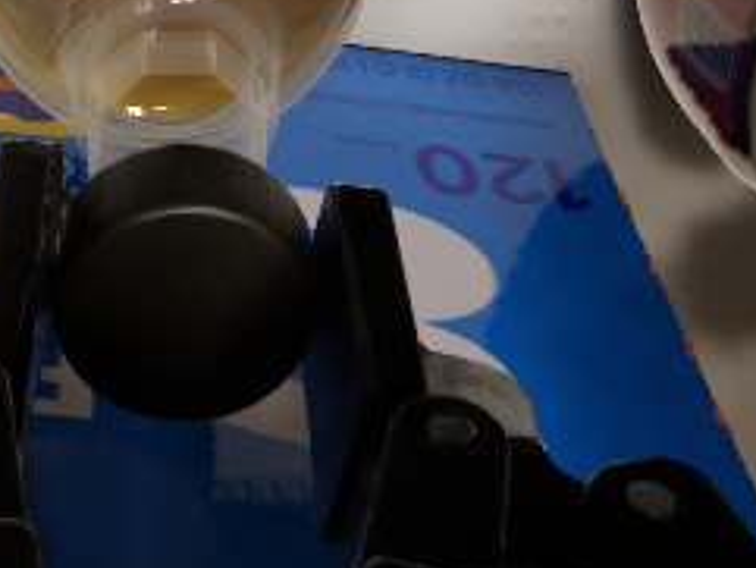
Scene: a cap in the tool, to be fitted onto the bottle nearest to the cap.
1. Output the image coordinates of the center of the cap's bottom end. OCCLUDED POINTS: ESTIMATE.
(182, 259)
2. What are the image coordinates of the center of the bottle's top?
(178, 145)
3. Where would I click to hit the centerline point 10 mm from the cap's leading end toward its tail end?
(185, 303)
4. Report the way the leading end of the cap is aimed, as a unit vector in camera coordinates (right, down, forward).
[-0.04, -0.52, 0.85]
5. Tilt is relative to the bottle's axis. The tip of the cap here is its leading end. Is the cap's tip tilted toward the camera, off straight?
No.
